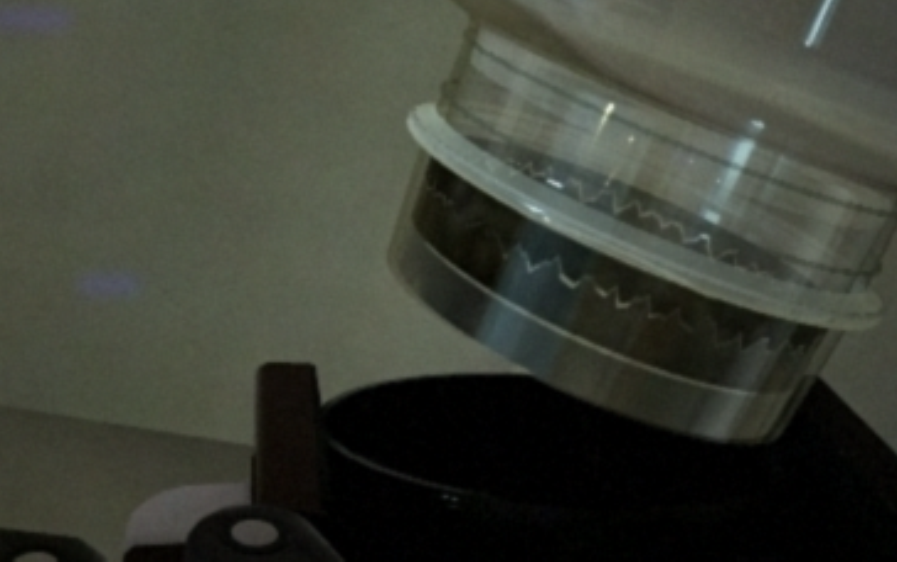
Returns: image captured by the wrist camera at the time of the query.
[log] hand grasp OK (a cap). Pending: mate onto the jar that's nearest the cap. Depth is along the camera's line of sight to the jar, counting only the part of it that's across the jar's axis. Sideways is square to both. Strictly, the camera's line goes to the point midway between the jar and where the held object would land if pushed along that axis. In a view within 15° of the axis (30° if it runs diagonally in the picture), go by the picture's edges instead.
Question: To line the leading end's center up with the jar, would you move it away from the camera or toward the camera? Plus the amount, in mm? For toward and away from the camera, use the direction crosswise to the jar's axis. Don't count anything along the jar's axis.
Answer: away, 6.9 mm
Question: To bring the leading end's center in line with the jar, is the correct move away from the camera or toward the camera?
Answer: away
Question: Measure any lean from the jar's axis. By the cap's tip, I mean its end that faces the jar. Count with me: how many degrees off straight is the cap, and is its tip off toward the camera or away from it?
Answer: 3 degrees, away from the camera.
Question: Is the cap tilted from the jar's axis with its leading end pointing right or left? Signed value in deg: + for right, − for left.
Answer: -21
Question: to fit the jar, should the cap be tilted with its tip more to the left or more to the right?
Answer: right
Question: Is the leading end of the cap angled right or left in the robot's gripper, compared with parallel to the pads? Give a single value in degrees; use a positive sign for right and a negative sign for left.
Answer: 0
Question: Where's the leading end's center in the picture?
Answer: (552, 429)
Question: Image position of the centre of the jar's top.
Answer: (580, 331)
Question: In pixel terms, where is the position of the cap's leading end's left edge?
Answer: (319, 403)
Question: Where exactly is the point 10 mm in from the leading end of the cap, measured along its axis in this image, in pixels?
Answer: (548, 515)
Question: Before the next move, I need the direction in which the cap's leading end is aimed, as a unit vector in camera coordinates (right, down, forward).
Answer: [0.03, -1.00, -0.09]
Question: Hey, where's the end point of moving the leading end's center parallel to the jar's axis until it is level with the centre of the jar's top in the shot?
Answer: (587, 352)
